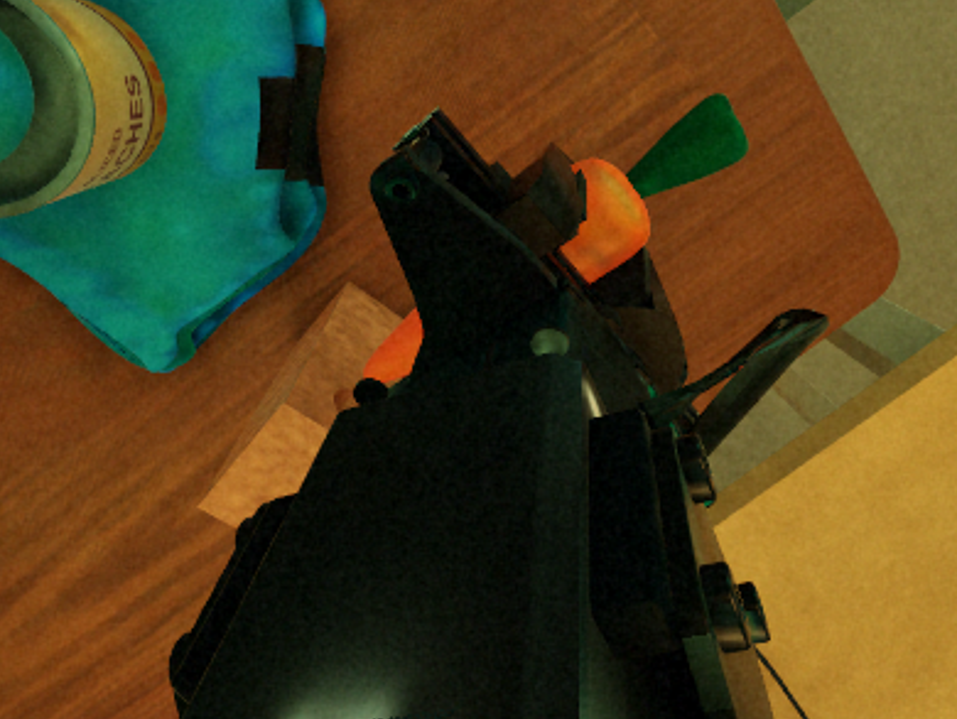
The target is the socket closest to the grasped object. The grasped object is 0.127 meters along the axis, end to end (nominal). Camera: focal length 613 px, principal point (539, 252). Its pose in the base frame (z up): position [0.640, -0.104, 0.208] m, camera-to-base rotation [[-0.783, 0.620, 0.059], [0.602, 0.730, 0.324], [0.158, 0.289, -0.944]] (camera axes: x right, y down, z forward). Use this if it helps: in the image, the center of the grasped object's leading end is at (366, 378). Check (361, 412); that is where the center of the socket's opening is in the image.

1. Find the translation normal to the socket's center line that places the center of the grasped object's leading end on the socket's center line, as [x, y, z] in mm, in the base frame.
[-0.9, 4.4, 3.4]

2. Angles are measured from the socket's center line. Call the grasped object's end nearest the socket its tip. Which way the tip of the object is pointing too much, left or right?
It points too much to the left.

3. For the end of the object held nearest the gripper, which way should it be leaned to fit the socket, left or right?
left

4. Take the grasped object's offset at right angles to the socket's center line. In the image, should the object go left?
No

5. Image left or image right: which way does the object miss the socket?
Image left

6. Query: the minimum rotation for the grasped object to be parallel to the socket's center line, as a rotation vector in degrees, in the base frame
[2, -9, 11]

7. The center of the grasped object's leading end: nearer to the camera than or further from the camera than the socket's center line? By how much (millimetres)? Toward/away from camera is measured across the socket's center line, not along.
2.2 mm further

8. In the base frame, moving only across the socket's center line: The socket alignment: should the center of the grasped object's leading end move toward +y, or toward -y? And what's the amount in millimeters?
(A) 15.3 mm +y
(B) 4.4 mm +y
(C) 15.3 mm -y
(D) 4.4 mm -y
B

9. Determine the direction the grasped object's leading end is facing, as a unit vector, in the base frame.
[0.99, 0.00, -0.15]

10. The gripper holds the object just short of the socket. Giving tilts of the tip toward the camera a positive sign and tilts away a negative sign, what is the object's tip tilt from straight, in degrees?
-6°
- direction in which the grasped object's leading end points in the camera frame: [-0.80, 0.57, 0.20]
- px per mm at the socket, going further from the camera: 1.7
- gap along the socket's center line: 8.0 mm
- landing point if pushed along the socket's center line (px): (350, 398)
